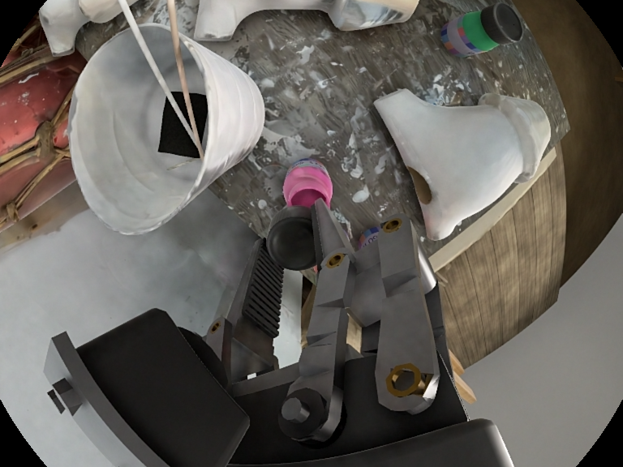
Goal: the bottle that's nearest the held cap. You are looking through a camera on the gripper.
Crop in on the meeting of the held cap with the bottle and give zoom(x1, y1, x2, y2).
zoom(250, 160, 350, 260)
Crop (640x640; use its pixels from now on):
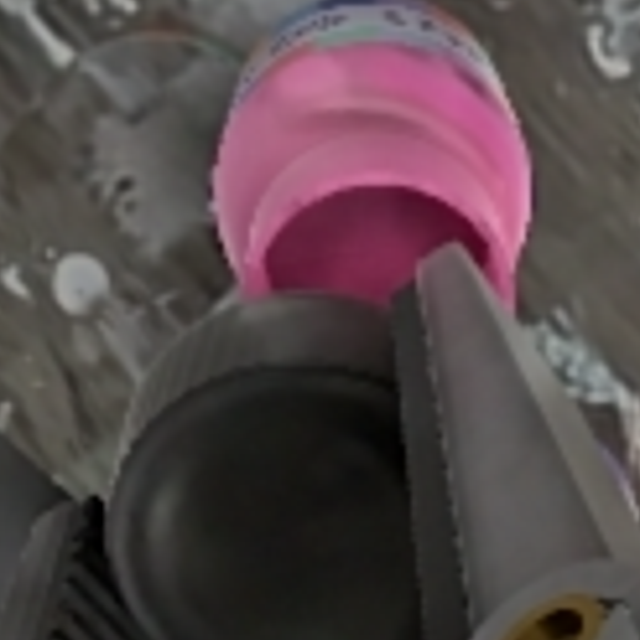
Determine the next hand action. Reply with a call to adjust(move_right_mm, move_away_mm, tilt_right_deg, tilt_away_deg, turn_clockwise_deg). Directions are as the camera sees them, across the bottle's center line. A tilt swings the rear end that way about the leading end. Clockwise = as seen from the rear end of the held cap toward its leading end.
adjust(6.9, -10.6, -1, -1, 0)
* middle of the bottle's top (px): (378, 303)
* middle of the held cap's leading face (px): (307, 461)
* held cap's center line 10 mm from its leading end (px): (306, 511)
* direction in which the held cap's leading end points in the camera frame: [-0.04, -0.46, 0.89]
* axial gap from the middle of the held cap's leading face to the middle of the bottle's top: 15.1 mm
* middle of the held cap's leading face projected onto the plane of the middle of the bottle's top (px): (310, 397)
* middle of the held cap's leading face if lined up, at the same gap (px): (381, 360)
